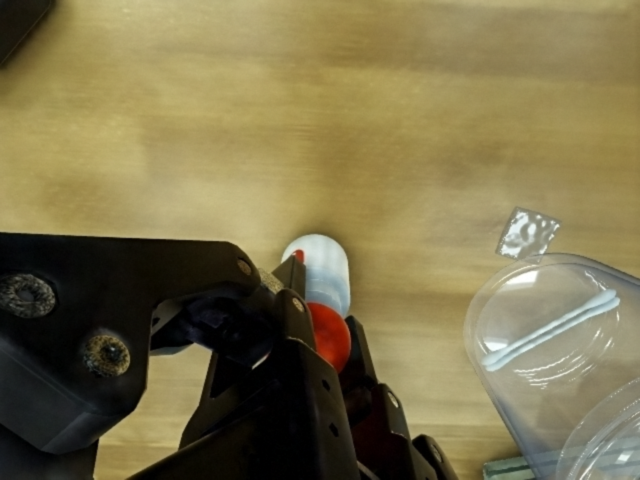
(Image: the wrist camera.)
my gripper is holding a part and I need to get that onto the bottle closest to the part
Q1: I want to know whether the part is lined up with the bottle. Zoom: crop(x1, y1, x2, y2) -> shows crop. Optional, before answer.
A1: crop(260, 280, 400, 420)
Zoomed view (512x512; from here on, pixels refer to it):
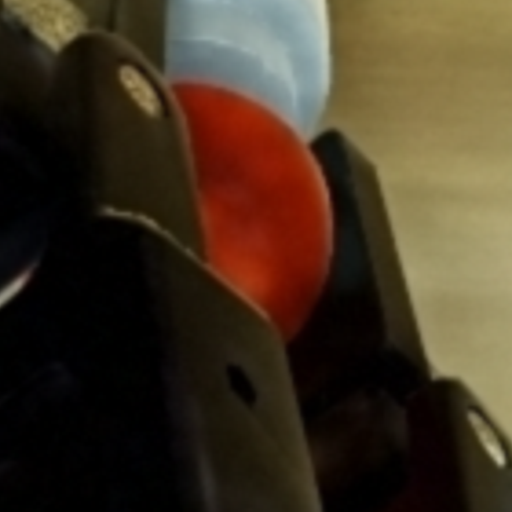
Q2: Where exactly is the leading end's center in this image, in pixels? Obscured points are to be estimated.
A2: x=174, y=216
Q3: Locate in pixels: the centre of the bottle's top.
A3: x=193, y=132
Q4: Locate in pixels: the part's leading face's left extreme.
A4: x=18, y=211
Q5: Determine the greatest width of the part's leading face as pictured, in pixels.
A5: 311 px
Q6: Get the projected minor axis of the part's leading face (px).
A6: 265 px
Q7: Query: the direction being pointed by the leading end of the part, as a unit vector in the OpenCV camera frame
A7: [-0.02, -0.32, 0.95]
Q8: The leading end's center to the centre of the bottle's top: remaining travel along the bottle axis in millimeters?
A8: 12.5 mm
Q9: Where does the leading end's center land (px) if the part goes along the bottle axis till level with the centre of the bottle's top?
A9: x=178, y=146
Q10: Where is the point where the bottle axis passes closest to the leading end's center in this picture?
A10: x=191, y=201
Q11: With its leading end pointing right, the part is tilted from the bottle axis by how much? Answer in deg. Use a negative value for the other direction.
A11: -1
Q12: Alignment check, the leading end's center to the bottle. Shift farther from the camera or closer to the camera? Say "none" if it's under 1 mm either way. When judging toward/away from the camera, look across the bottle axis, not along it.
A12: Closer
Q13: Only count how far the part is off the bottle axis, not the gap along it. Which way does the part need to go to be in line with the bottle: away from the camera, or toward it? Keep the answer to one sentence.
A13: It needs to go toward the camera.
